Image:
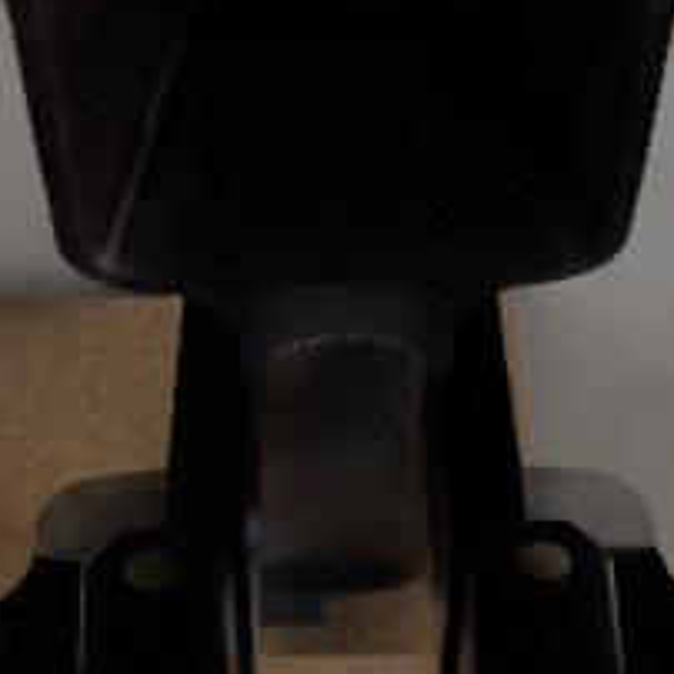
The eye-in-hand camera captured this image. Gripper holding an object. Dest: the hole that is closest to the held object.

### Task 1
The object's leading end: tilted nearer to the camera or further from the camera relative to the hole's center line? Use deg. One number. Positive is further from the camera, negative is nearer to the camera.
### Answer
+19

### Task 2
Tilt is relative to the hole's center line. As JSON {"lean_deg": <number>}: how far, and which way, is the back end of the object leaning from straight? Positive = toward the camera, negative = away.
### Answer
{"lean_deg": 19}

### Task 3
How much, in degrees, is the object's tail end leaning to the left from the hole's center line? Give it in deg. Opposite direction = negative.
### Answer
+1
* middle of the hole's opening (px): (223,601)
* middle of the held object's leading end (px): (331,588)
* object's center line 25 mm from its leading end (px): (330,524)
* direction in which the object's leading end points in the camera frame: [-0.03, 0.31, 0.95]
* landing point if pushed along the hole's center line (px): (331,597)
